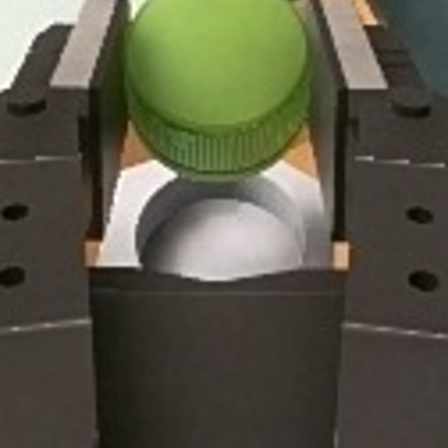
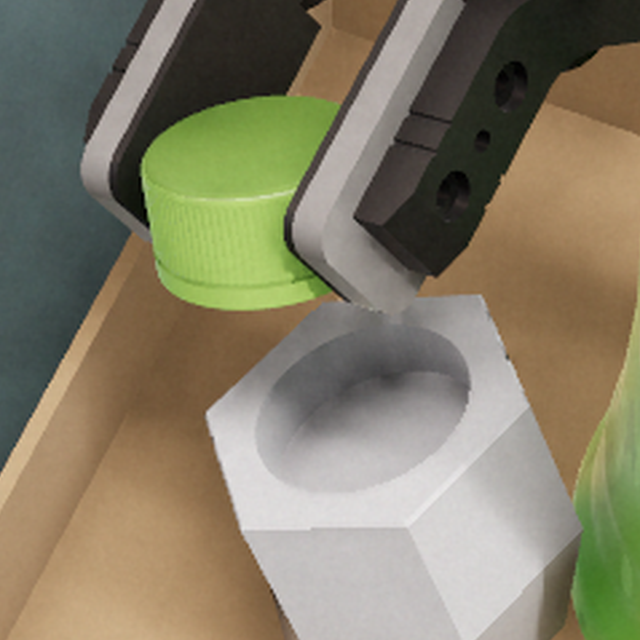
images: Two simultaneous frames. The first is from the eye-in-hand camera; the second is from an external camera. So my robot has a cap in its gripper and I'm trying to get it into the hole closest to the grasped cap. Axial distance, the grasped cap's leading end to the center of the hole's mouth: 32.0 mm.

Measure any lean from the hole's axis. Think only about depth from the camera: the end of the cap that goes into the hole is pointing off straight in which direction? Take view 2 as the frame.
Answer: Toward the camera
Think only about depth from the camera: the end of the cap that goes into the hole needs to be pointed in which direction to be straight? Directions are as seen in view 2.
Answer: Away from the camera
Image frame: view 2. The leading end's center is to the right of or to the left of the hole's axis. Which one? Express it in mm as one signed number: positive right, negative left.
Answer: -1.7
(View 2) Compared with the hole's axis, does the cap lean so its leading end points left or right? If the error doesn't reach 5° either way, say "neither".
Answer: Left
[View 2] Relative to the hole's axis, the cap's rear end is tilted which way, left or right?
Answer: Right
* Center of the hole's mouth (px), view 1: (220, 232)
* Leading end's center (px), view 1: (218, 95)
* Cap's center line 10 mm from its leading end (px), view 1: (217, 64)
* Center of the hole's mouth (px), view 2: (362, 407)
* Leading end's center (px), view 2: (272, 252)
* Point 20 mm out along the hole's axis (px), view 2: (313, 306)
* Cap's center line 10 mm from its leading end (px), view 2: (260, 184)
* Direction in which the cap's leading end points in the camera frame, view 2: [0.14, 0.86, 0.49]
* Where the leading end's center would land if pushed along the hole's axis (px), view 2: (352, 417)
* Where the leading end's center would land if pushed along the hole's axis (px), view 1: (220, 223)
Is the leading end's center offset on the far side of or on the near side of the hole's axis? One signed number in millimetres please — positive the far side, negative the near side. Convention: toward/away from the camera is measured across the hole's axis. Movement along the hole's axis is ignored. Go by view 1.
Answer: 1.9
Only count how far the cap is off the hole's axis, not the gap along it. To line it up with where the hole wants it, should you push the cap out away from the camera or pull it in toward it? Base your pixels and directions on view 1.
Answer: Pull in
